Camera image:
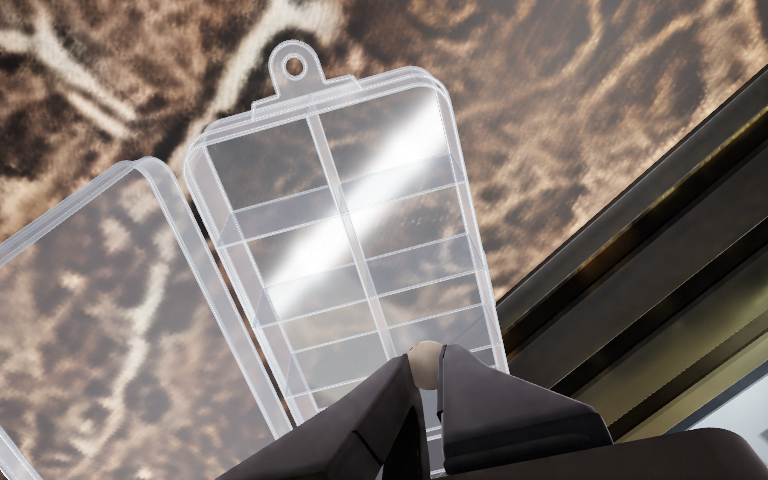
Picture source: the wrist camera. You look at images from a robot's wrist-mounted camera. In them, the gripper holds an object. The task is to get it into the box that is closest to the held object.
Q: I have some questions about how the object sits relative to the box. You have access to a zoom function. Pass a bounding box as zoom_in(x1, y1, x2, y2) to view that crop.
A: zoom_in(290, 200, 530, 440)
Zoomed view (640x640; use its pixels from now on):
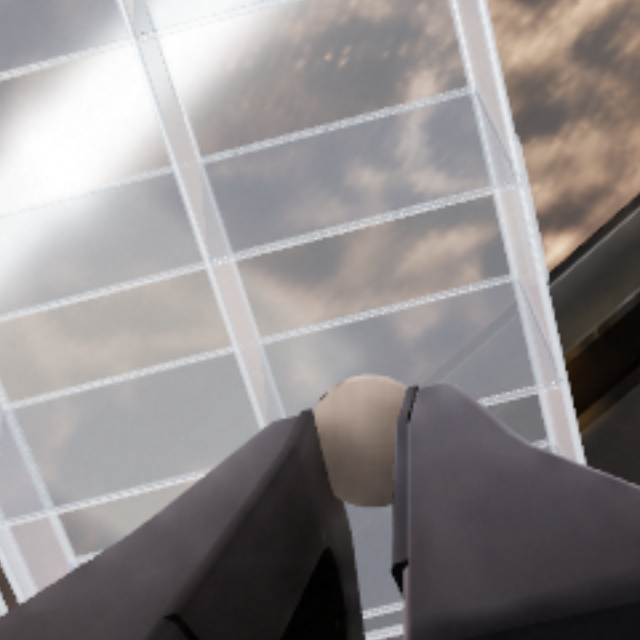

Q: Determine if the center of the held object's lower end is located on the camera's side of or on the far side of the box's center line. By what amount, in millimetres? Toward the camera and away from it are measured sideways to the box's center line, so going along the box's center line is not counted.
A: Far side, 4.8 mm

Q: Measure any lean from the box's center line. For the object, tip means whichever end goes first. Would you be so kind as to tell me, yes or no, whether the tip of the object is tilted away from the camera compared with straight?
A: Yes

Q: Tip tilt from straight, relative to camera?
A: 30° away from the camera.
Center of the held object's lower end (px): (371, 435)
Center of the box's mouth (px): (390, 324)
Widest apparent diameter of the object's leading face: 128 px
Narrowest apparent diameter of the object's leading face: 123 px
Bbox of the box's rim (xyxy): [212, 186, 558, 451]
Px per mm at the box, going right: 10.1
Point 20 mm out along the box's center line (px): (424, 458)
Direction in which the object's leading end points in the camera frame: [0.12, -0.01, 0.99]
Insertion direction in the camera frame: [-0.07, -0.47, 0.88]
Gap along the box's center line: 9.9 mm
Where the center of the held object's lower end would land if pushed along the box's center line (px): (358, 371)
